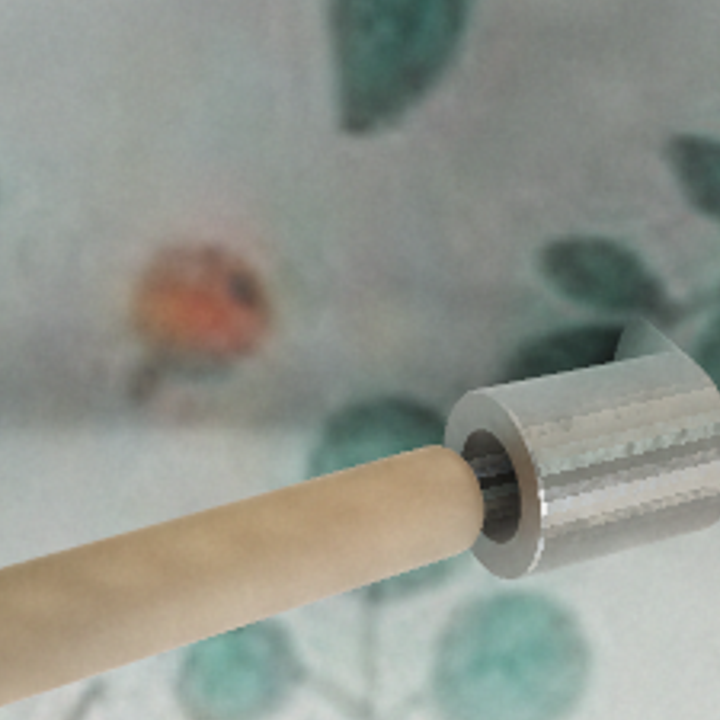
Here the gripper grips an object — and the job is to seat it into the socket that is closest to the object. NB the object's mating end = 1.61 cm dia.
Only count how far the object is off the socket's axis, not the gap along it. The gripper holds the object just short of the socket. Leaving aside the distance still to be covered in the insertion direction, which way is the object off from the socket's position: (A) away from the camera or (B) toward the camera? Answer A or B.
A
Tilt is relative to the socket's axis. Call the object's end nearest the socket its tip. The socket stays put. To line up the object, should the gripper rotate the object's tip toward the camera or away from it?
Rotate the tip 6.3° toward the camera.
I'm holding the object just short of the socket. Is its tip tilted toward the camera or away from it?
Away from the camera.
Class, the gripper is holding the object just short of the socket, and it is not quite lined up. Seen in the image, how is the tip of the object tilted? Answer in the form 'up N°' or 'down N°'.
up 3.3°
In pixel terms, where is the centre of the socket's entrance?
[490, 486]
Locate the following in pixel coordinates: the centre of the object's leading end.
[465, 492]
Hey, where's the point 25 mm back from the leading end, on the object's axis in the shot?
[320, 537]
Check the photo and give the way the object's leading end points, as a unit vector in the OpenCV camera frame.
[0.78, -0.25, 0.57]
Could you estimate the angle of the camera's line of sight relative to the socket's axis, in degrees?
61.7
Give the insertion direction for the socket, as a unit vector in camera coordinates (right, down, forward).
[0.85, -0.21, 0.48]
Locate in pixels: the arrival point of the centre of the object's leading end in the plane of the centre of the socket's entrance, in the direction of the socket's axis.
[477, 490]
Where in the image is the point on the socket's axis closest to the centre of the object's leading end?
[477, 489]
